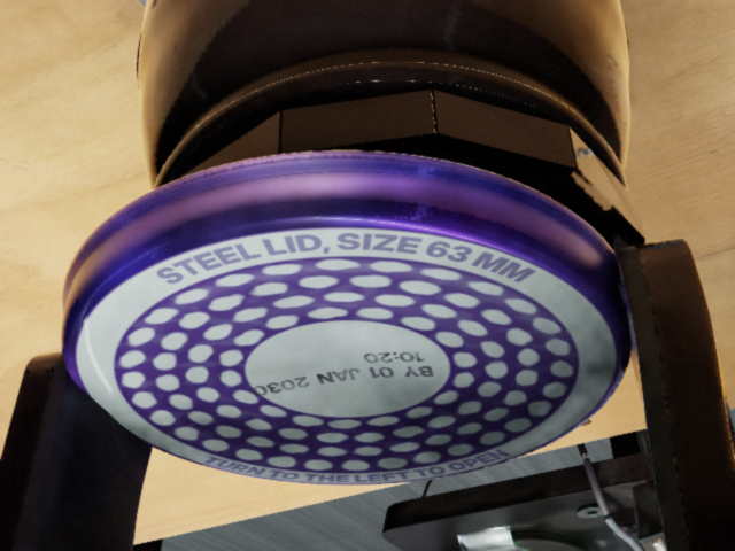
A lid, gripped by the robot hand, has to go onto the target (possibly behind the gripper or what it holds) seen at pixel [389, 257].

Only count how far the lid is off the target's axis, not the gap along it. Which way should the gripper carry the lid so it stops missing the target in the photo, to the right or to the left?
It should carry it to the right.

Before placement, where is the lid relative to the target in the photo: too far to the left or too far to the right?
It's too far to the left.

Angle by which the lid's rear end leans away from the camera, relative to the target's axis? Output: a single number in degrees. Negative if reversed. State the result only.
1
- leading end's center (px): [348, 333]
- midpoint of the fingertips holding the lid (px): [352, 293]
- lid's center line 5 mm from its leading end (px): [348, 369]
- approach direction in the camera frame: [-0.02, -0.82, 0.57]
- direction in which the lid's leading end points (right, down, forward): [0.00, -0.83, 0.56]
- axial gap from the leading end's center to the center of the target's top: 10.9 mm
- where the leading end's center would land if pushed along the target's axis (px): [347, 262]
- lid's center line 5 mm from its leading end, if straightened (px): [348, 369]
